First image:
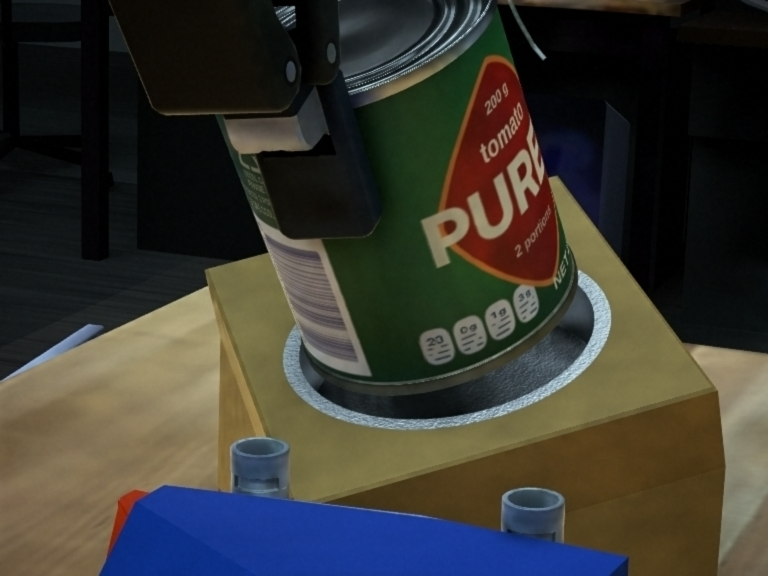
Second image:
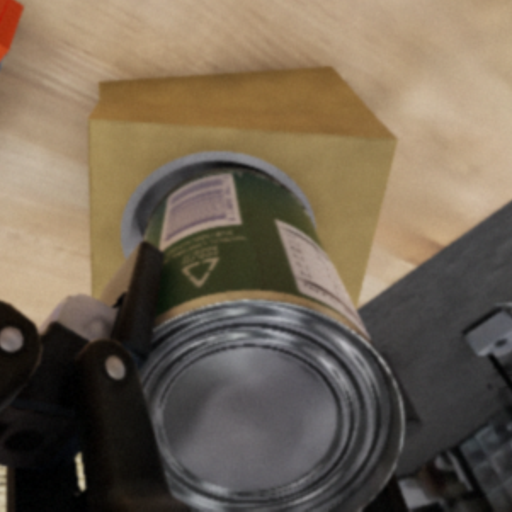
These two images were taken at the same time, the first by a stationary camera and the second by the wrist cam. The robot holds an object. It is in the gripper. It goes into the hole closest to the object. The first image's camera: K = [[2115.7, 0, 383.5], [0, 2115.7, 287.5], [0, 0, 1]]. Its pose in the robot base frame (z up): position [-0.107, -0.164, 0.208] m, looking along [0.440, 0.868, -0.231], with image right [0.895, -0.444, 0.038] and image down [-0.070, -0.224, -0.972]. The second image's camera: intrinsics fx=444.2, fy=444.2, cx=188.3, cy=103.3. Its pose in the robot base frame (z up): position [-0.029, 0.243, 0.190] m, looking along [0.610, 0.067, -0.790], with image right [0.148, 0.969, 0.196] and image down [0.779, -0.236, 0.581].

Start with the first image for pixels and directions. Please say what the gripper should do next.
Tilt the object's tail end 7 deg right, pivoting on its leading end. Shift the object 4 mm closer to the camera. Then slide it straight in.
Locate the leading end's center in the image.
(439, 306)
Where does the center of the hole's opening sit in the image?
(445, 333)
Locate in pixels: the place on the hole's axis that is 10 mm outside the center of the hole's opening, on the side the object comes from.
(439, 296)
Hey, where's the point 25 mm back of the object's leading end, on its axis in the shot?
(409, 218)
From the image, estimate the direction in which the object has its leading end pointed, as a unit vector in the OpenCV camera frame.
[0.29, 0.80, 0.52]
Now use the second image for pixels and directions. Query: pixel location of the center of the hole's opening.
(217, 239)
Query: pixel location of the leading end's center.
(229, 248)
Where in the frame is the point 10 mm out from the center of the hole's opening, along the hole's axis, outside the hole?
(218, 256)
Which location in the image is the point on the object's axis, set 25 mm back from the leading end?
(233, 289)
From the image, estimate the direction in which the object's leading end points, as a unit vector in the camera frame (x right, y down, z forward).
[0.03, -0.22, 0.98]
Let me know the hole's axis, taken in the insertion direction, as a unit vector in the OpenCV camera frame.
[0.03, -0.35, 0.94]
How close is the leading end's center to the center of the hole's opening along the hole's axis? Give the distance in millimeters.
5 mm
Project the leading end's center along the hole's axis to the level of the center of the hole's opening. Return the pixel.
(228, 240)
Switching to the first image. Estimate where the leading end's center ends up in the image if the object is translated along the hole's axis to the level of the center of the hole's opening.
(442, 323)
